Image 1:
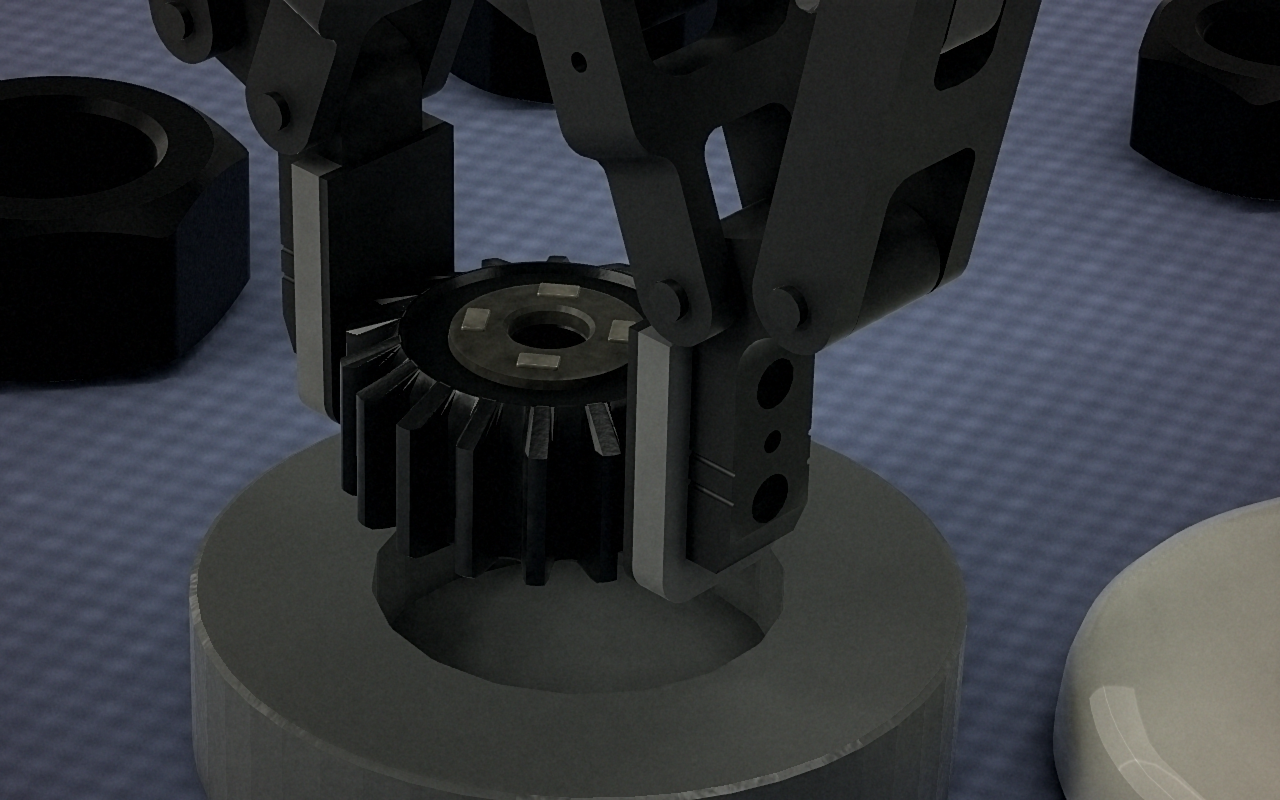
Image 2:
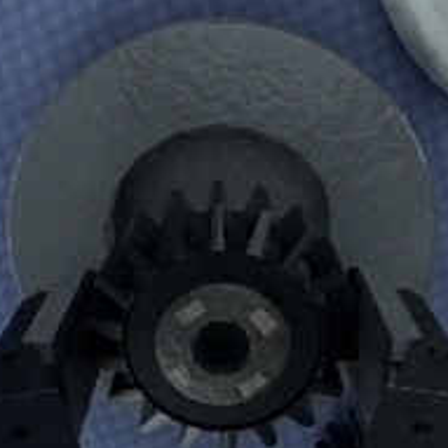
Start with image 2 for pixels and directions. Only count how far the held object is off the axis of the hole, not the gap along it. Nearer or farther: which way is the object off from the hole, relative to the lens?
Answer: Farther
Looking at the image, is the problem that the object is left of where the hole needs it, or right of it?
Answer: It's right of it.
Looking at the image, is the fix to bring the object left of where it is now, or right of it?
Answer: The fix is to bring it left.
